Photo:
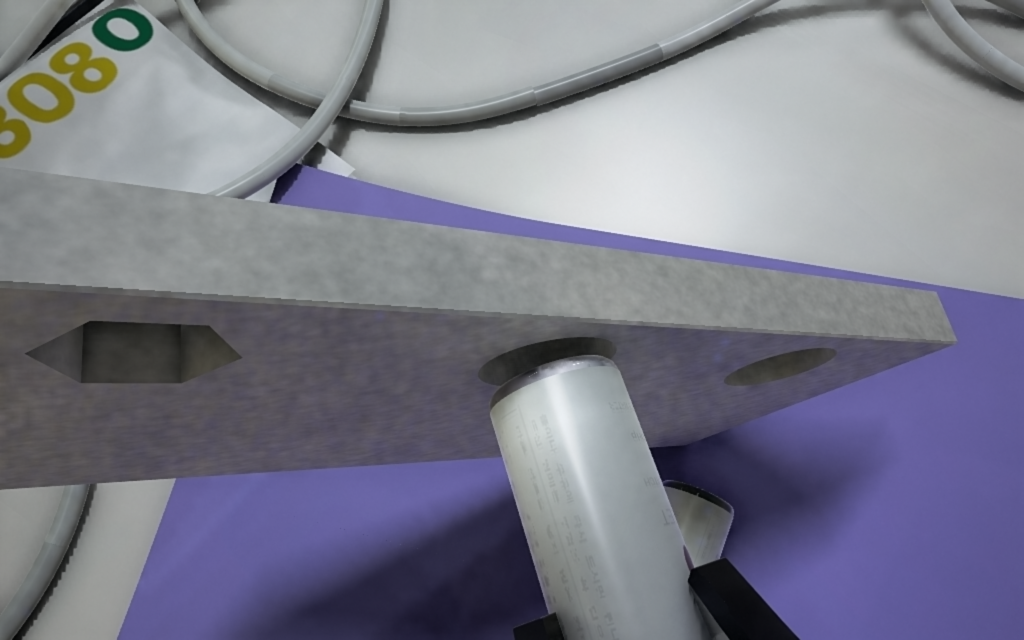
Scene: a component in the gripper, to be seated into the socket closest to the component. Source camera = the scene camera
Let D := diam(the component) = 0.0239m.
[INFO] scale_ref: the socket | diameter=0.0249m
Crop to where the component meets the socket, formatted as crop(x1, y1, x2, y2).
crop(350, 230, 760, 640)
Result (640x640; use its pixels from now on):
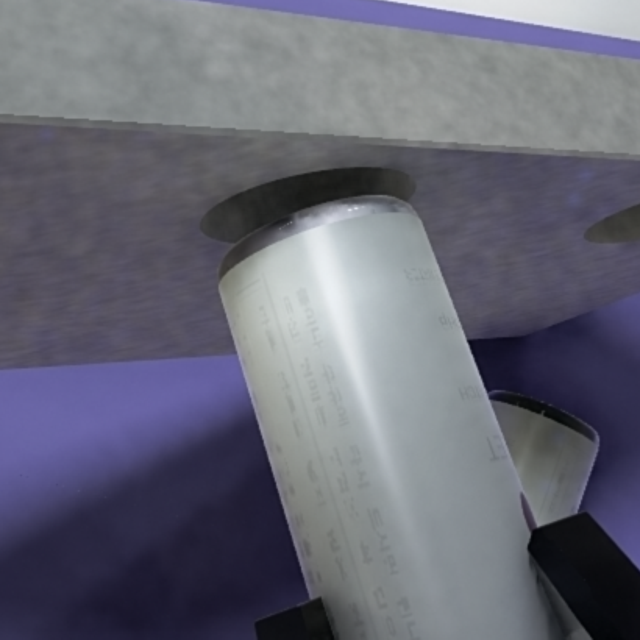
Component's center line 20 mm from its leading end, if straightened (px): (349, 412)
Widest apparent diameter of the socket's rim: 221 px
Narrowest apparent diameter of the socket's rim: 65 px
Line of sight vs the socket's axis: 73°

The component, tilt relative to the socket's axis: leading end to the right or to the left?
Left

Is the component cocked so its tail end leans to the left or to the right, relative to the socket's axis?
Right
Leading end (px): (313, 234)
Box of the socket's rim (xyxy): [199, 167, 416, 244]

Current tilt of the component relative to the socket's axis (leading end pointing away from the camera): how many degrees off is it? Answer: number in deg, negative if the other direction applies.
1

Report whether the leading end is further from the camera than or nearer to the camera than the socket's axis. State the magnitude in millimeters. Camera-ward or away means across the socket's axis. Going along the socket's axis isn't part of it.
0.6 mm further
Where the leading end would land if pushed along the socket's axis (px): (307, 210)
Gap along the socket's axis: 3.0 mm
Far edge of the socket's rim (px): (314, 237)
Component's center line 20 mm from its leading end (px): (370, 406)
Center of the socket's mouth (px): (308, 208)
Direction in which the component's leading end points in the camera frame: [-0.29, -0.88, 0.38]
